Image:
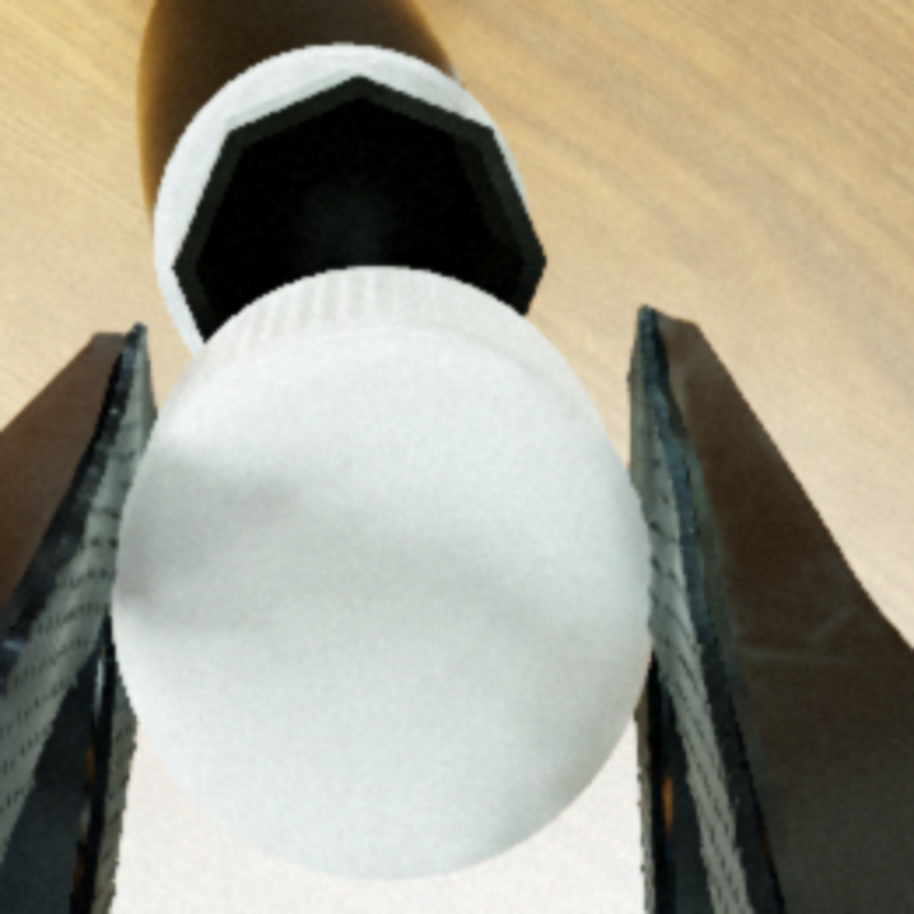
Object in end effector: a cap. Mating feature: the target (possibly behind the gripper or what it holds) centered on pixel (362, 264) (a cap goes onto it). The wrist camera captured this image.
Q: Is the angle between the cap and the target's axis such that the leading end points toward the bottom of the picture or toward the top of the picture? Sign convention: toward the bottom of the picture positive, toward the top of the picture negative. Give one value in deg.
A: 1
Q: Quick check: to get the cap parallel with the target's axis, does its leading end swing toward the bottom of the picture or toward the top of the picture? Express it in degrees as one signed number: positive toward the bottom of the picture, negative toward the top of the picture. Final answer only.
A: -1
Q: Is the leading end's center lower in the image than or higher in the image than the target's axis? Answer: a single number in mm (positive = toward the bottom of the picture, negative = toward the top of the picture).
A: 15
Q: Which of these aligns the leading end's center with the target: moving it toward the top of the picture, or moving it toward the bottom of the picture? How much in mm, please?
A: Up, 15 mm
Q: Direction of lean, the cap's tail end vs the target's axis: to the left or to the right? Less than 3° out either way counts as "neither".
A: Left
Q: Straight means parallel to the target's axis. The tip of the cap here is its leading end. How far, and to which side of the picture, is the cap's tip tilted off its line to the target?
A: 5° to the right
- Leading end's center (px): [378, 508]
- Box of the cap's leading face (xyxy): [141, 267, 616, 757]
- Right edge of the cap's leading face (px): [618, 509]
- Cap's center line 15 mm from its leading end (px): [382, 592]
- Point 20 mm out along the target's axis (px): [397, 322]
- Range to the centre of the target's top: 10.6 cm
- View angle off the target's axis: 10°
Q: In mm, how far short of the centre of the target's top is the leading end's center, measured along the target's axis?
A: Hard to tell when looking along the axis: roughly 2 to 13 mm. A look from the side would help.
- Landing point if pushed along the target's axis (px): [373, 491]
